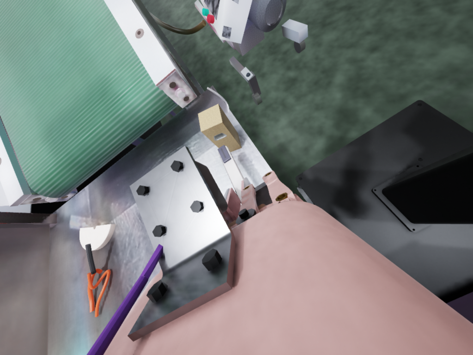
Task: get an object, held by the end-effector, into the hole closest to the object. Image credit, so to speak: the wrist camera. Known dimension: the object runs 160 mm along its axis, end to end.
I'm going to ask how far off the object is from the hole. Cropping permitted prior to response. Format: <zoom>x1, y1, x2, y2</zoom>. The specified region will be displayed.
<zoom>160, 100, 260, 200</zoom>
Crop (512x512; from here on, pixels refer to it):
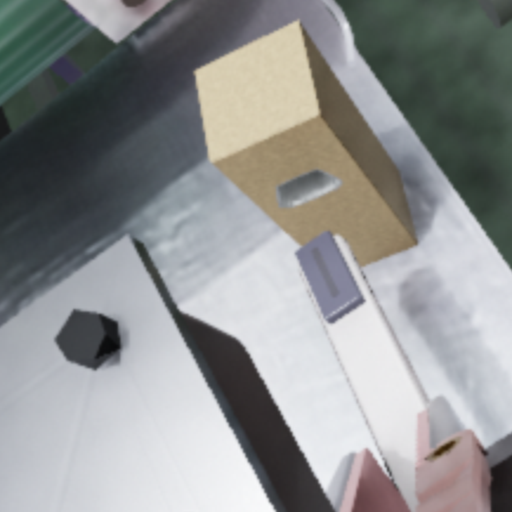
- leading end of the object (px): (316, 248)
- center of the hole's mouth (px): (305, 188)
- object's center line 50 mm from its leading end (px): (378, 378)
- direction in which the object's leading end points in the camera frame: [-0.36, -0.76, 0.55]
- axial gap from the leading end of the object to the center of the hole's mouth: 22.9 mm
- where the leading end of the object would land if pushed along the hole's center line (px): (303, 182)

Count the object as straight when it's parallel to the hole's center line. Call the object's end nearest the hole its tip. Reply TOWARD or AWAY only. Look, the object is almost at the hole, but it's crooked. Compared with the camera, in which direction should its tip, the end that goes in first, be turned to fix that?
TOWARD

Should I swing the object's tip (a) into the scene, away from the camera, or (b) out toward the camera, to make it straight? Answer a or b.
b

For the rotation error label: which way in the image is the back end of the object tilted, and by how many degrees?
Right, 10°

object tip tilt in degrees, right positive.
-10
